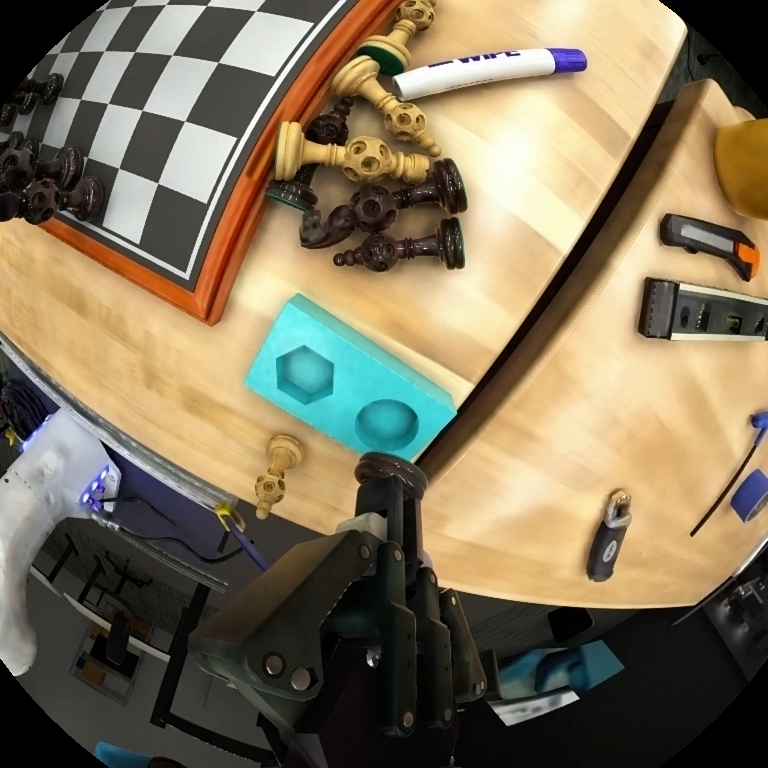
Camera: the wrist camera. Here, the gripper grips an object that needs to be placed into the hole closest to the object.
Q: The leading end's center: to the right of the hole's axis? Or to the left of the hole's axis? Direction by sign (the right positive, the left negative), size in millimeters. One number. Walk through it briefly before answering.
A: Leading end at [394, 470], hole at [386, 426]
Gap along the axis ≈ 42.7 mm
Pushed straight in, it lands at [394, 422]
Its miss has a component of 7.3 px to the right
Scale that way ≈ 1.64 px/mm
Offset = 7.3 / 1.64 = 4.5 mm
So: 4.5
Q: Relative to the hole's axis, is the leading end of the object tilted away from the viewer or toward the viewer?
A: toward
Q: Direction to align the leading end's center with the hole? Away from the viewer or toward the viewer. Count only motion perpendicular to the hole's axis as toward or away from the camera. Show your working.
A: Leading end at [394, 470], hole at [386, 426]
Gap along the axis ≈ 42.7 mm
Pushed straight in, it lands at [394, 422]
Its miss has a component of 4.1 px toward the viewer
Scale that way ≈ 1.34 px/mm
Offset = 4.1 / 1.34 = 3.1 mm
So: away
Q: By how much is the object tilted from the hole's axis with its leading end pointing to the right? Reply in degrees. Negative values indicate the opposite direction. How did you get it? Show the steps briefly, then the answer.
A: Leading end at [394, 470]
10 mm back along its center line: [386, 487]
If it were straight, that would be at [394, 484]
The difference has a component of 7.7 px to the left
At about 2.08 px/mm, that's 7.7 / 2.08 = 3.7 mm
Its back end leans asin(3.7 / 10) = 22° that way, so its leading end points to the right
So: 22
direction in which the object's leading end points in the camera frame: [0.39, -0.70, 0.59]
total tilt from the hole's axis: 31°
